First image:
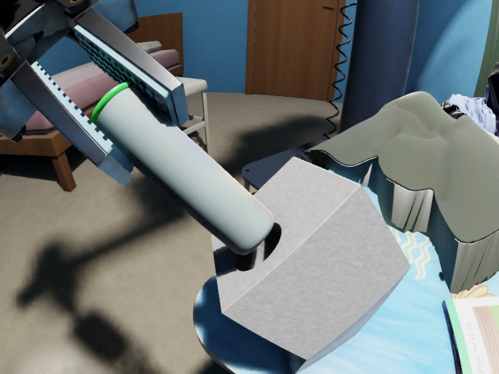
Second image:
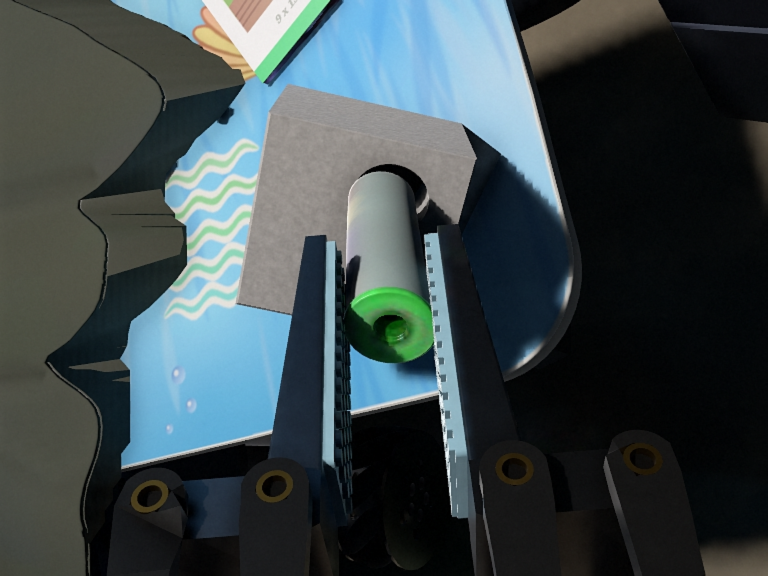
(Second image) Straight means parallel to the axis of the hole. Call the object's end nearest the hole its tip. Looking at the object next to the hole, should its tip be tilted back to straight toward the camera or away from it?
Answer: Its tip should be tilted back away from the camera.
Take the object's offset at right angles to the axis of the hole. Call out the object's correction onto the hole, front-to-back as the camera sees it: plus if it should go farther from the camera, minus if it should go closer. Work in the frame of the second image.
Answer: +1.6 mm
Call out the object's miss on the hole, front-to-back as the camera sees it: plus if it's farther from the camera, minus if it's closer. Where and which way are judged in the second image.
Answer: -1.6 mm
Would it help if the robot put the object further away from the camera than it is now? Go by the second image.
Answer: Yes
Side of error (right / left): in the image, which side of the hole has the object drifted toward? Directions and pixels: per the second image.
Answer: Left
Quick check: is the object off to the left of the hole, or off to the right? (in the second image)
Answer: It's off to the left.
